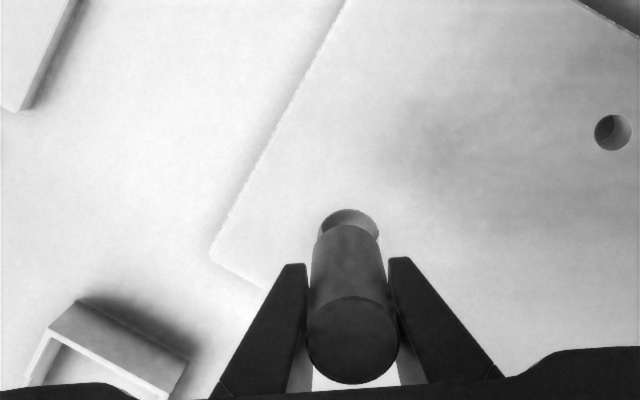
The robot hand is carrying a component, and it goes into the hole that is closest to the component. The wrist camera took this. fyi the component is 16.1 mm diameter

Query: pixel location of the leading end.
(346, 257)
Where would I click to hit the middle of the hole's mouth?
(348, 239)
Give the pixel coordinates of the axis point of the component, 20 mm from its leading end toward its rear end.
(348, 285)
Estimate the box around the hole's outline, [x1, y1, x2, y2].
[317, 209, 380, 269]
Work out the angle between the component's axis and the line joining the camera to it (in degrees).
17 degrees
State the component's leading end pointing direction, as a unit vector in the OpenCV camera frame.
[0.01, -0.22, 0.98]
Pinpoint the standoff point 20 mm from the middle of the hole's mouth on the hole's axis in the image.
(345, 262)
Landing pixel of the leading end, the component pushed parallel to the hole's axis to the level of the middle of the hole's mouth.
(350, 228)
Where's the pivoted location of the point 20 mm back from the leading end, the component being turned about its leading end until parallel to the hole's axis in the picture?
(342, 286)
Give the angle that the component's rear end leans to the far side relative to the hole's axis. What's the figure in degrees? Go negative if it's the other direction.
-1
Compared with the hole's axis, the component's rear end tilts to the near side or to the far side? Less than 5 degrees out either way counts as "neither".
neither
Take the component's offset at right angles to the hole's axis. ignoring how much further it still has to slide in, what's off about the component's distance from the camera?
it's too close
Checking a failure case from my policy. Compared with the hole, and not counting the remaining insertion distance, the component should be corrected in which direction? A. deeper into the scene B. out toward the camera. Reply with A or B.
A
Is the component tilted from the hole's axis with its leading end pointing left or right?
left
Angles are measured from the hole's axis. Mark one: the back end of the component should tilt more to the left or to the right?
left
